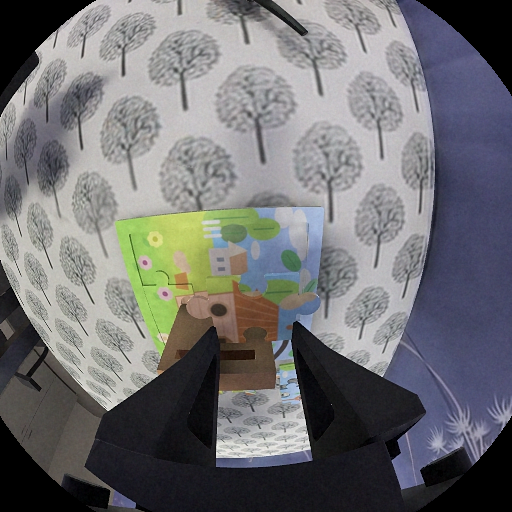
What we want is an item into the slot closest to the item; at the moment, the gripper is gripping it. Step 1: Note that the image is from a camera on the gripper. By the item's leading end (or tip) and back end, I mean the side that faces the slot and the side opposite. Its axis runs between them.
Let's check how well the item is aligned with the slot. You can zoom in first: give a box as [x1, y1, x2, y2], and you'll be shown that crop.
[100, 140, 390, 430]
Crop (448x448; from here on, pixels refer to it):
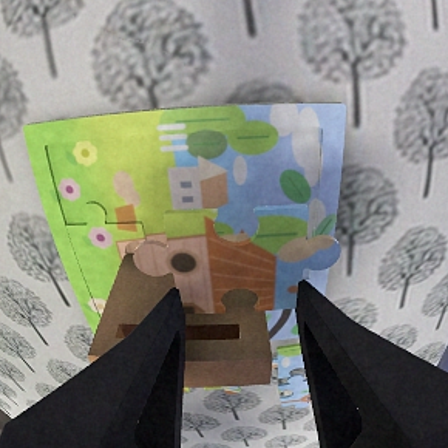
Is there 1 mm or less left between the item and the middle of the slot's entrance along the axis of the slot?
no
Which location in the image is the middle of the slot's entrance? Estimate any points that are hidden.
(176, 332)
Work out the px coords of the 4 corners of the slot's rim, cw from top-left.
(119, 323), (238, 323), (240, 339), (115, 337)
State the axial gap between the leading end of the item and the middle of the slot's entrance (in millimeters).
10.4 mm
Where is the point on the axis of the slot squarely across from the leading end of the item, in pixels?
(172, 314)
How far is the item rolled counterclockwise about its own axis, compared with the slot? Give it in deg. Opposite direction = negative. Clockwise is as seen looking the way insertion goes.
-1
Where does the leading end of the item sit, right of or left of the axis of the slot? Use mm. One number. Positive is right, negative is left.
24.2
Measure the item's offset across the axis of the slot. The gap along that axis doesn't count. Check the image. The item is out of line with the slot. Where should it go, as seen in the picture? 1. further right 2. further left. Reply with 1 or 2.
2
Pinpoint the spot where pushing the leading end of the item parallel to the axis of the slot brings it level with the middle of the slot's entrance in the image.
(240, 328)
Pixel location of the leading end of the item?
(240, 310)
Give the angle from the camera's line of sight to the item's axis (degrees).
42 deg
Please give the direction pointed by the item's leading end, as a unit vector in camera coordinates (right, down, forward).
[0.01, 0.91, 0.41]
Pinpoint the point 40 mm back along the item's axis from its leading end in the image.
(238, 215)
